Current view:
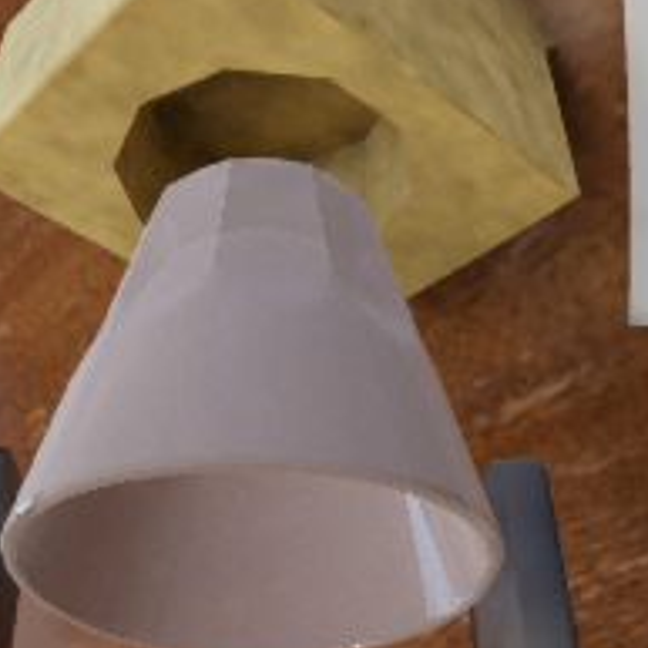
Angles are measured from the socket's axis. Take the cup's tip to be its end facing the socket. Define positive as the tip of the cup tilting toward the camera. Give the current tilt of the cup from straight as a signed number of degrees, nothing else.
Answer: -5
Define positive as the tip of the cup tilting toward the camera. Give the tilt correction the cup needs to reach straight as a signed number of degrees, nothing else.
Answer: 5
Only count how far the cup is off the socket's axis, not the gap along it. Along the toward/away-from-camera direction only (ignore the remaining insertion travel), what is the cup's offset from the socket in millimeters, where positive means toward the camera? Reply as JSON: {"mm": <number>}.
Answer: {"mm": -2}
